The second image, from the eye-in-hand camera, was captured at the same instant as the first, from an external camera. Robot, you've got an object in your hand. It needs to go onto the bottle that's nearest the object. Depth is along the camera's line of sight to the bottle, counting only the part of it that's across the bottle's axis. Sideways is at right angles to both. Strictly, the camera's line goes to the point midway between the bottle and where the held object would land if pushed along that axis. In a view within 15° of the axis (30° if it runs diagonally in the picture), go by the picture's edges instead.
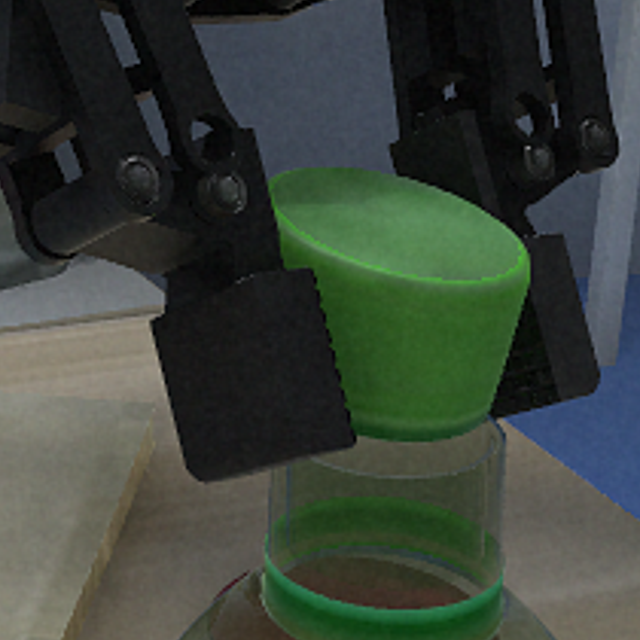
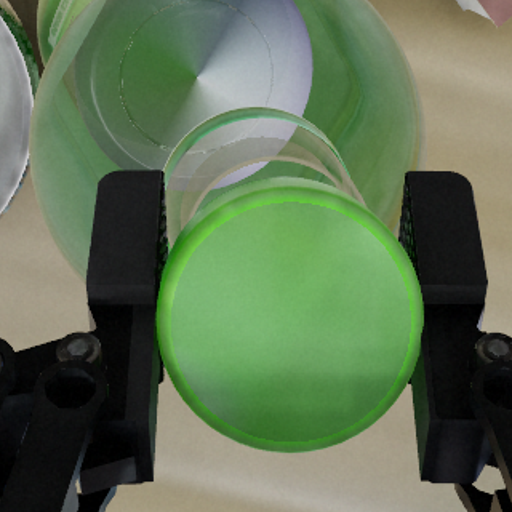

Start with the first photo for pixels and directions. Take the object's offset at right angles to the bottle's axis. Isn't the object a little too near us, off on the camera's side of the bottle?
No
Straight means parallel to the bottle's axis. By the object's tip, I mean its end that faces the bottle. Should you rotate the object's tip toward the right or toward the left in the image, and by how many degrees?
Toward the right, 12°
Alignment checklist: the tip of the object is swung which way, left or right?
left
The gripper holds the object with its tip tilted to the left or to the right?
The tip is tilted to the left.
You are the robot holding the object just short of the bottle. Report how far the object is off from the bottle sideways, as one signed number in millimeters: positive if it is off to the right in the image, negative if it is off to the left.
-4.2 mm
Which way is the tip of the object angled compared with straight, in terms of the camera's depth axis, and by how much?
Away from the camera, 4°
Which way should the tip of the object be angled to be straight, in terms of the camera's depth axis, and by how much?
Toward the camera, 4°
